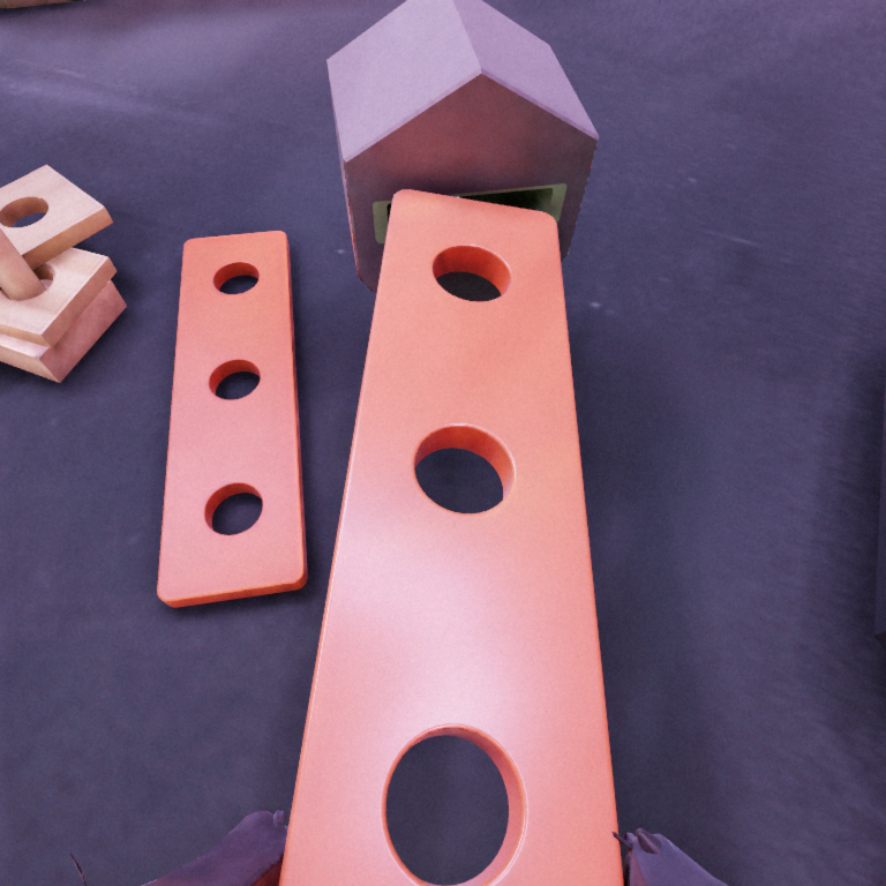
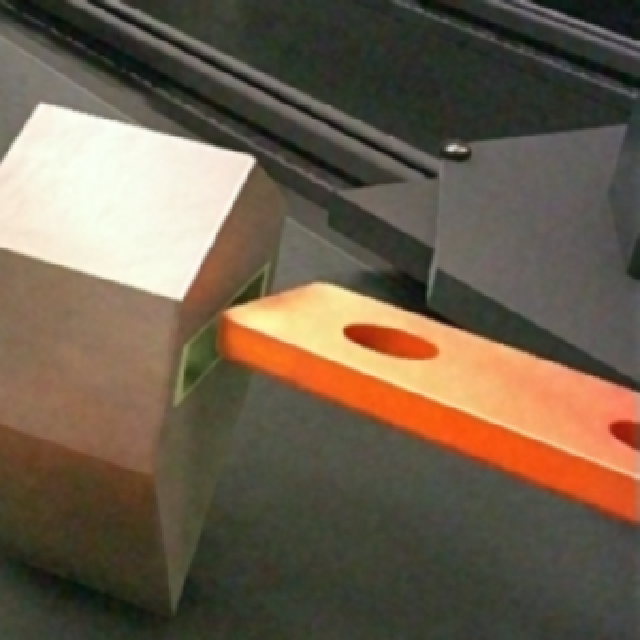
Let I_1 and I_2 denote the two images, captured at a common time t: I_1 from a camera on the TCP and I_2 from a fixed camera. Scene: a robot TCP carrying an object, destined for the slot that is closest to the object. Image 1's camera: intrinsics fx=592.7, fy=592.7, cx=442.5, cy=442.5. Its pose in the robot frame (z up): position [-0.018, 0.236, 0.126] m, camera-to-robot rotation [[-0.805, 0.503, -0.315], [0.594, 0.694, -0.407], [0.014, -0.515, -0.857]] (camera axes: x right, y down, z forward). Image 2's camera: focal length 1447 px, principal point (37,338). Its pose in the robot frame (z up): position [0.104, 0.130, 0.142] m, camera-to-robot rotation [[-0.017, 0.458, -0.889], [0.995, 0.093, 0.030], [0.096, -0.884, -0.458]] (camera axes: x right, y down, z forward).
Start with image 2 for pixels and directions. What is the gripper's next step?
Swing the object's tail end 4.2° toward the top of the picture and 13.0° to the far side, pivoting on its leading end. Twist it 7.0° counterclockwise, as seen from its tail end. Move the object 4 mm toward the bottom of the picture and 3 mm to the far side. Then slide it straight in.
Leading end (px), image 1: (473,213)
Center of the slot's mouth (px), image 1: (470,214)
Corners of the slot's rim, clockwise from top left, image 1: (386,203), (553,187), (546,223), (388,239)
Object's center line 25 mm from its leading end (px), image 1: (469,313)
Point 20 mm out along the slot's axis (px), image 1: (494,289)
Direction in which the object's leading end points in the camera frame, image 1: [0.05, -0.84, 0.54]
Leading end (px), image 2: (266,314)
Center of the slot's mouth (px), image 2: (225,329)
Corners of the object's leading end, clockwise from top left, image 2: (216,310), (319,280), (310,316), (207,351)
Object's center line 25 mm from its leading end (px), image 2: (430,376)
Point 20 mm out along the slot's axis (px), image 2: (361,370)
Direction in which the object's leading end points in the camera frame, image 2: [-0.76, -0.33, 0.56]
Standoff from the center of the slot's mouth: 6 mm
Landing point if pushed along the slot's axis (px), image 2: (228,302)
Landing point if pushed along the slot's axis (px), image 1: (466,193)
